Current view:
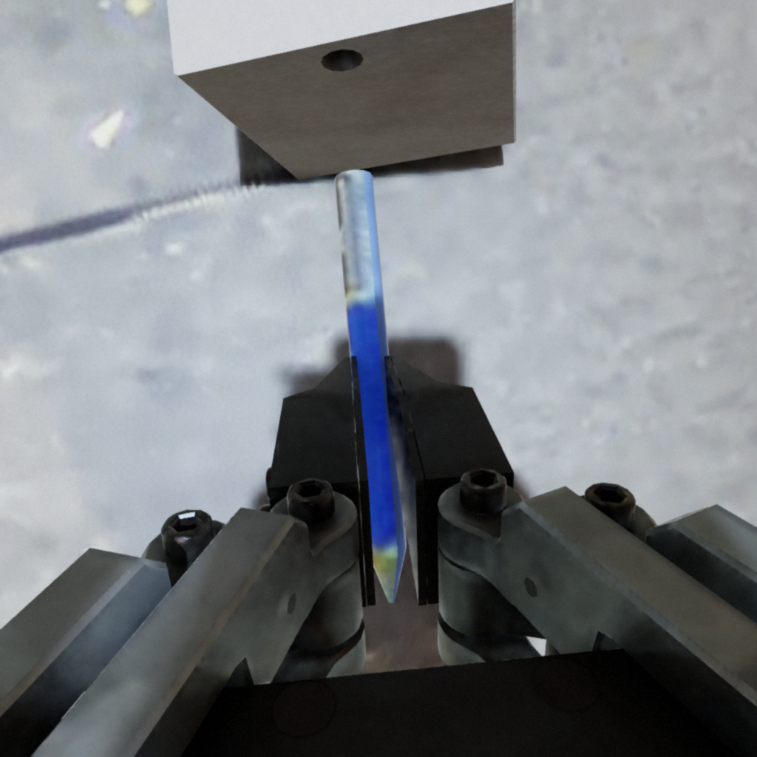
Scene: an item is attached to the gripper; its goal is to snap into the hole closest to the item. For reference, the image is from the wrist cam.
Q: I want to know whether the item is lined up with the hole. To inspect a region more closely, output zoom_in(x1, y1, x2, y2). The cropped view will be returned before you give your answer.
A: zoom_in(210, 0, 570, 360)
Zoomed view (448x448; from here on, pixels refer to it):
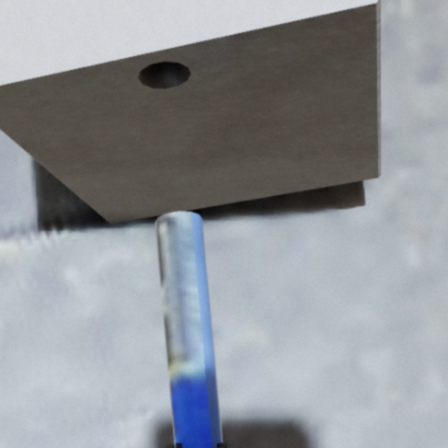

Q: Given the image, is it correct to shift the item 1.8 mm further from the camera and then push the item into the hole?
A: No. That move goes the wrong way. Tilt the item's tail end 4° further from the camera, pivoting on its leading end. Shift the item 1.8 mm nearer to the camera. Then guide it straight in.

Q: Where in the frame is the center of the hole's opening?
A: (164, 75)

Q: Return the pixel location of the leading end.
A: (178, 220)

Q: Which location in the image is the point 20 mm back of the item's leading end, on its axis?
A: (188, 332)

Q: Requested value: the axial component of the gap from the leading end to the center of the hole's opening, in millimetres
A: 24.8 mm

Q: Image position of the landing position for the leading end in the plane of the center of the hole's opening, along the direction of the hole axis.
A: (165, 80)
